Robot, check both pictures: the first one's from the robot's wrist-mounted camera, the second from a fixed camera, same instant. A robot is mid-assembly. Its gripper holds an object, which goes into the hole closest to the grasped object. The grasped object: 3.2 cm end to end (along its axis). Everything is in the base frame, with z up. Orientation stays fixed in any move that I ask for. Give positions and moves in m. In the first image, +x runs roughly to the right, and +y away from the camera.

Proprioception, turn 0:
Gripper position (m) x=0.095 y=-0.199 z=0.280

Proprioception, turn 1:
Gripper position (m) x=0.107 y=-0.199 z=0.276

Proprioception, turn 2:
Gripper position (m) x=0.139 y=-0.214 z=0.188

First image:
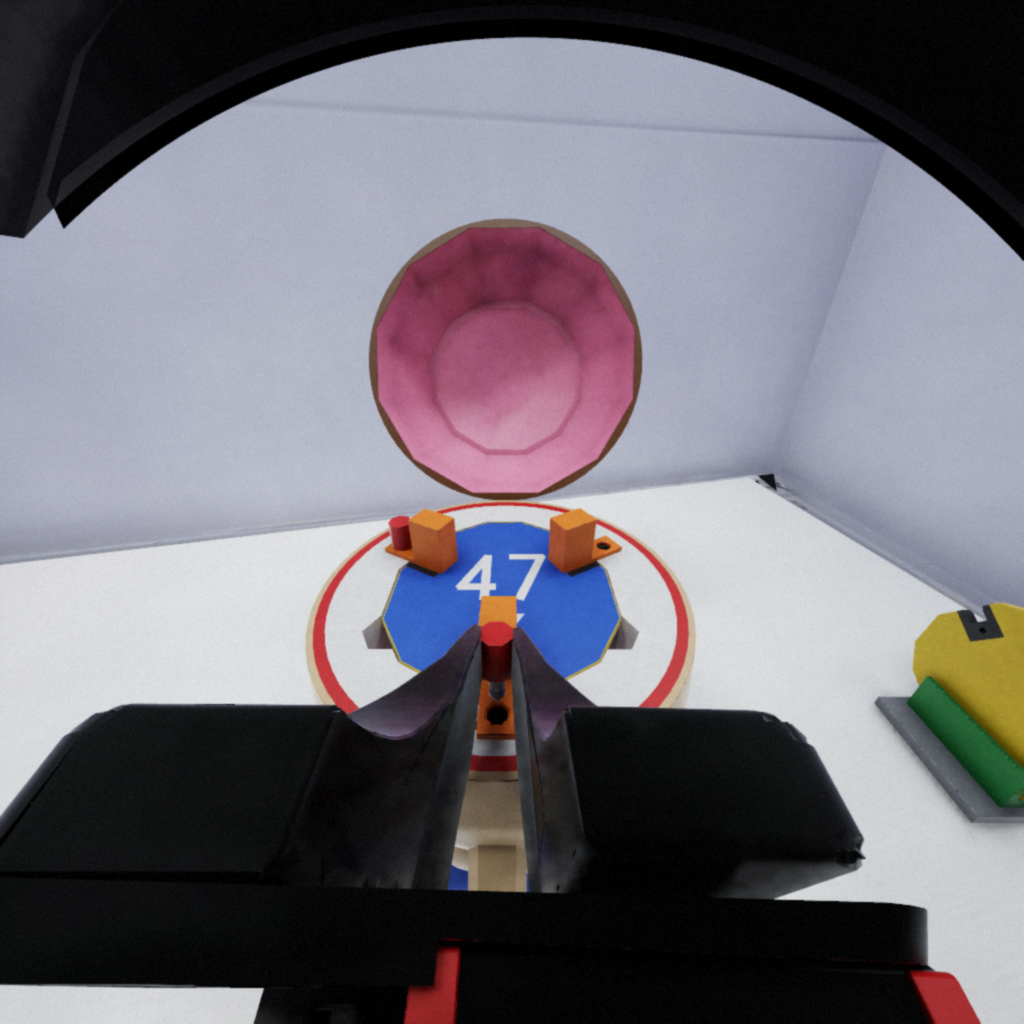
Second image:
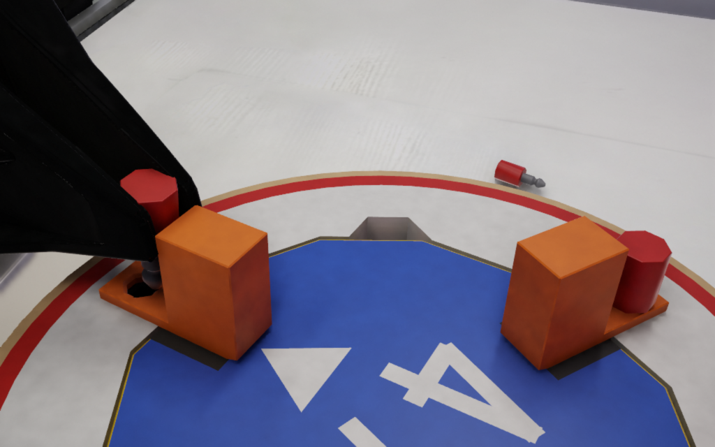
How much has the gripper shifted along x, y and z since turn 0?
x=0.044 y=-0.015 z=-0.092
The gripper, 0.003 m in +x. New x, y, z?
x=0.142 y=-0.214 z=0.188
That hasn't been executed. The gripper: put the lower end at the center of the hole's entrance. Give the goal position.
x=0.138 y=-0.218 z=0.187
